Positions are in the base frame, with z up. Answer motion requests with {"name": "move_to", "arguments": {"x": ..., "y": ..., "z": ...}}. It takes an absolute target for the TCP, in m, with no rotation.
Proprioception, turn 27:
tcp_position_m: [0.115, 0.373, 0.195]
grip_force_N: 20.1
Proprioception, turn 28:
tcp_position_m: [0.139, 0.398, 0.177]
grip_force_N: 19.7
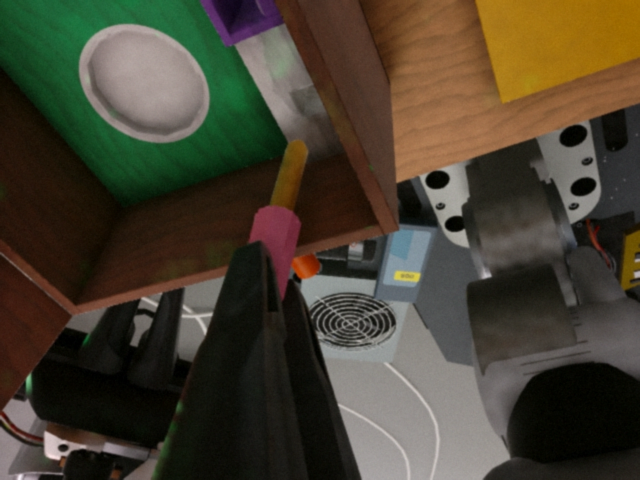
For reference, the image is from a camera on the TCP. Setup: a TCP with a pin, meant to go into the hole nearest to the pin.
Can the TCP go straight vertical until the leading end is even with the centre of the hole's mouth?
{"name": "move_to", "arguments": {"x": 0.139, "y": 0.398, "z": 0.169}}
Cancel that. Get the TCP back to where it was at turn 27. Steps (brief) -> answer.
Now at [0.139, 0.398, 0.177]
Move by [-0.024, -0.025, 0.018]
x: 0.139 - 0.024 = 0.115
y: 0.398 - 0.025 = 0.373
z: 0.177 + 0.018 = 0.195
So: {"name": "move_to", "arguments": {"x": 0.115, "y": 0.373, "z": 0.195}}
